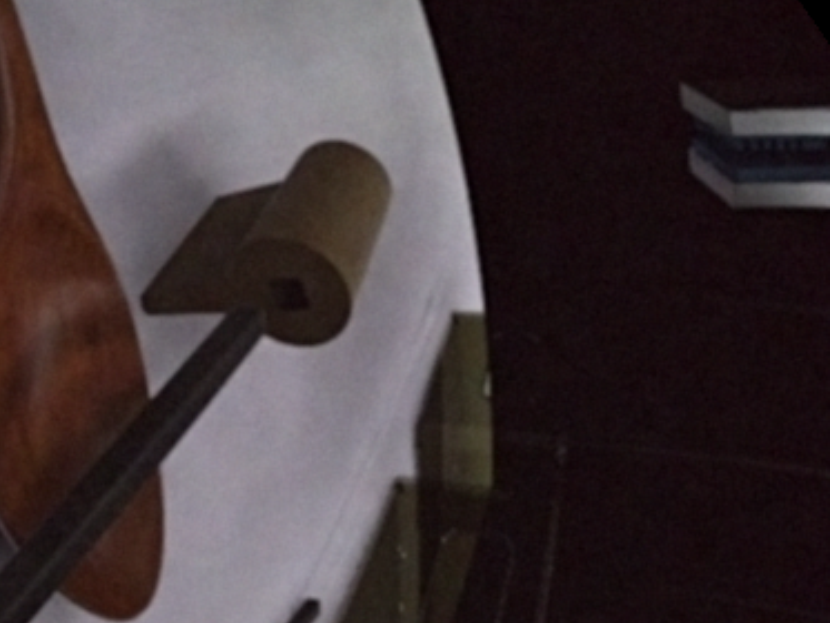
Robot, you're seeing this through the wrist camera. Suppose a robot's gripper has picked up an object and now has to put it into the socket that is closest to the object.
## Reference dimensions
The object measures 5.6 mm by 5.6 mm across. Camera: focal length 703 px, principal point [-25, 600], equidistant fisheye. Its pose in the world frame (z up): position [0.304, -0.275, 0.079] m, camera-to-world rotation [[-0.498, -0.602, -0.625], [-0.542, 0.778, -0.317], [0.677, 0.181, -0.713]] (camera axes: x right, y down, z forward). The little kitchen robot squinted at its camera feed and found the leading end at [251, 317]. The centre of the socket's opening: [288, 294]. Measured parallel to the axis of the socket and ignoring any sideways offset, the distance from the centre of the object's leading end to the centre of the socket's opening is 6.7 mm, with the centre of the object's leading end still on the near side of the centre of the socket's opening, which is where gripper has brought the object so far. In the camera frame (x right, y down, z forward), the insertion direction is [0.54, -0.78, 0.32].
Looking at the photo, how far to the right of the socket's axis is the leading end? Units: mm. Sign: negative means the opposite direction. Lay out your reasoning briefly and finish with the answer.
Leading end at [251, 317], socket at [288, 294]
Gap along the axis ≈ 6.7 mm
Pushed straight in, it lands at [263, 296]
Its miss has a component of 21.3 px left
Scale that way ≈ 5.86 px/mm
Offset = 21.3 / 5.86 = 3.6 mm
Final answer: -3.6
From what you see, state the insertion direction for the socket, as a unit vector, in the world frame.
[0.00, -1.00, 0.00]
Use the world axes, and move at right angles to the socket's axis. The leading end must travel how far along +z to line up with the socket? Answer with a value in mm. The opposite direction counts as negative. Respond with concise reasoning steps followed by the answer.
Move right ≈ 3.6 mm, along [-0.64, 0.00, 0.77]
Move to the far side ≈ -3.3 mm, along [-0.77, 0.00, -0.64]
z: 3.6 × 0.77 + -3.3 × -0.64 = 4.9 mm
Final answer: 4.9
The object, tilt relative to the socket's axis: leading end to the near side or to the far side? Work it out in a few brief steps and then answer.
If it were straight, the object would be seen about 40° from end-on
It's seen about 37° from end-on
Its tail end leans 40 - 37 = 3° to the near side, so its leading end points to the far side
Final answer: Far side
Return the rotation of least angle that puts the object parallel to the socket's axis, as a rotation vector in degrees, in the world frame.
[2, 0, 7]
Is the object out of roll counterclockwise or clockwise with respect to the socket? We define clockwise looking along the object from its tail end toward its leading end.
Clockwise
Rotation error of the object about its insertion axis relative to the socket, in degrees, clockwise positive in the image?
+12
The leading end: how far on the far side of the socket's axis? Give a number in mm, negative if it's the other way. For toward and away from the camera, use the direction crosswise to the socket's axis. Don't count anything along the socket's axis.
3.3
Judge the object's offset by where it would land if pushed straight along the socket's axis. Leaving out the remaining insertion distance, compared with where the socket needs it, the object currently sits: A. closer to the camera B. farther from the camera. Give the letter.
B
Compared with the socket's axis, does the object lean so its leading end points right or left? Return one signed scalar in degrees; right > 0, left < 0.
6
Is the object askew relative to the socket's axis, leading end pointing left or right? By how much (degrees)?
Right, 6°
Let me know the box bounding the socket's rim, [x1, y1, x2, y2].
[265, 277, 311, 311]
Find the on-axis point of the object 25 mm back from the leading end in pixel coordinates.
[186, 394]
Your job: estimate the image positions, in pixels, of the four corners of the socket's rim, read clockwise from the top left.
[265, 279], [300, 277], [311, 309], [277, 311]
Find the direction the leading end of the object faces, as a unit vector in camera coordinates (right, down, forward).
[0.62, -0.70, 0.36]
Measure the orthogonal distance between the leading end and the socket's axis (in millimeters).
4.9 mm
